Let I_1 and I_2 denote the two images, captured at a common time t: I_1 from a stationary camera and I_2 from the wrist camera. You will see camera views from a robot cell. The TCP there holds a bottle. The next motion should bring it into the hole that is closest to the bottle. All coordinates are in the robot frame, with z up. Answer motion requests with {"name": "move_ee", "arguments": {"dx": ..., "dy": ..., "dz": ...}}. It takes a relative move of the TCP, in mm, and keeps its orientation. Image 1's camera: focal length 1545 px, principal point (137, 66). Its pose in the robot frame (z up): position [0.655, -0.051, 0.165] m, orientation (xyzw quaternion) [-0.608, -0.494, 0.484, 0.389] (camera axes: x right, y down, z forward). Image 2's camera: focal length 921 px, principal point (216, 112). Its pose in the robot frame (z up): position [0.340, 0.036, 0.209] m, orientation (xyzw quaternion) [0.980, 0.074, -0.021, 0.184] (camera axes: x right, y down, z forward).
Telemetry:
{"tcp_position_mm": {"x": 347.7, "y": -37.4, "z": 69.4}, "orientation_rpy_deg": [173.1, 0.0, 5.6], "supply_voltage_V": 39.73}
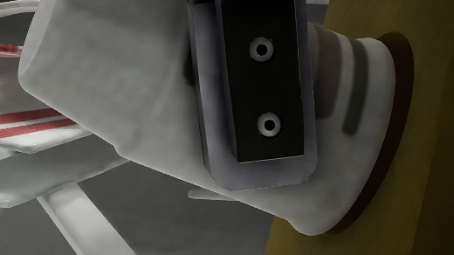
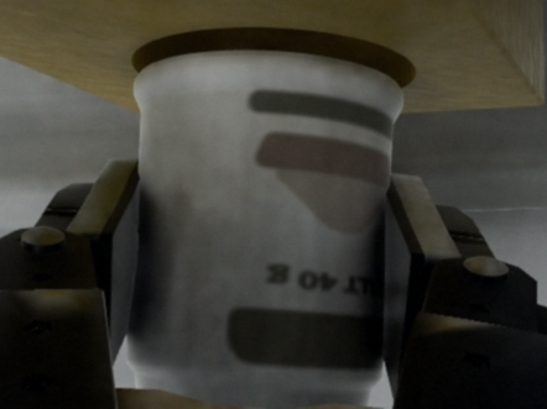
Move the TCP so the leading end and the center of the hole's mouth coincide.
{"name": "move_ee", "arguments": {"dx": 0.2, "dy": 3.1, "dz": 0.6}}

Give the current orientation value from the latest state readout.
[173.1, 0.0, 5.6]

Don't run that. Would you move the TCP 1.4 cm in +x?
{"name": "move_ee", "arguments": {"dx": 14.0, "dy": 0.0, "dz": 0.0}}
